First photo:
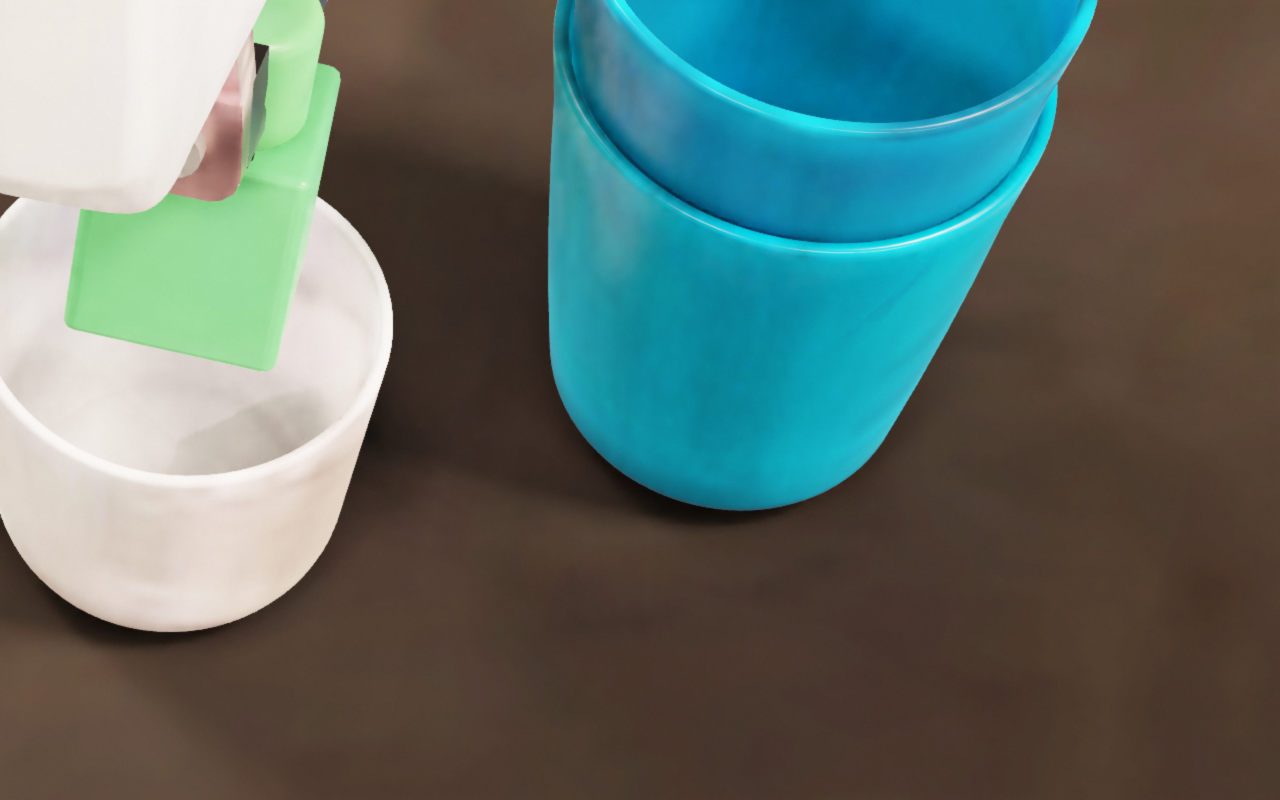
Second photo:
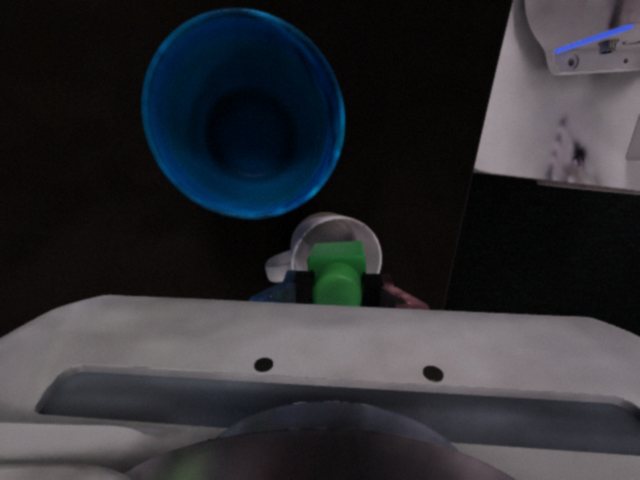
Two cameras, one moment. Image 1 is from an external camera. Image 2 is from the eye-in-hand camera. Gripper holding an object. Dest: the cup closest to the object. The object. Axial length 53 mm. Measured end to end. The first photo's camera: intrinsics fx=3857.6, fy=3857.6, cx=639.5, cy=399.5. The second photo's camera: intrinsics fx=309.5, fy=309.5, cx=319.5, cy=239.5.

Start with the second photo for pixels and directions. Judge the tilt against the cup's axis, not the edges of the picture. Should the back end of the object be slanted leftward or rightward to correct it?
It should be slanted rightward.

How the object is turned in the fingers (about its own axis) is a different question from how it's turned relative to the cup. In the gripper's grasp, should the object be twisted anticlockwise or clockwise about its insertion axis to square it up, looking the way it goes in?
Clockwise

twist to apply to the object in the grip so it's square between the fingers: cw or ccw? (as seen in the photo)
cw
